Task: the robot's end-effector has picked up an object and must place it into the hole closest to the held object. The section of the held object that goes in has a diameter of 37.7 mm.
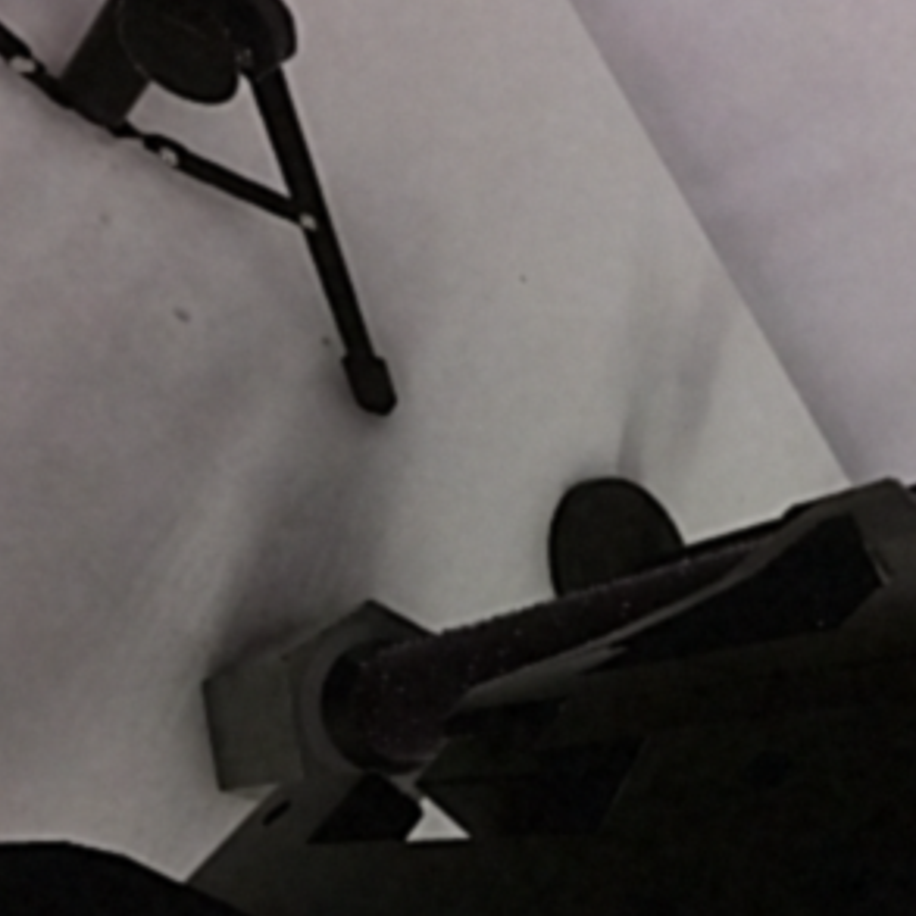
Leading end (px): (406, 703)
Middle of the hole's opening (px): (391, 706)
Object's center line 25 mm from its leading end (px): (459, 693)
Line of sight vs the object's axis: 33°
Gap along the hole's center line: 3 mm
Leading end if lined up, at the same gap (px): (397, 705)
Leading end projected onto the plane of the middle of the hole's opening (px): (401, 704)

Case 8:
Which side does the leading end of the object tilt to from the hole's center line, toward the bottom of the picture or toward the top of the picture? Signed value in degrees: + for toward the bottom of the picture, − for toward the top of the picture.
-1

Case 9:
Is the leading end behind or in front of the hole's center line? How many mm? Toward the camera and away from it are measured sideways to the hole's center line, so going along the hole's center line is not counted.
Behind, 3 mm

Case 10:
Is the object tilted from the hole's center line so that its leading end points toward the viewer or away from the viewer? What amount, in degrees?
Away, 1°

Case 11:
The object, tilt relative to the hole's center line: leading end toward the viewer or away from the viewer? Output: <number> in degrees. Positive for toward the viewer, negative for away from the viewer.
-1
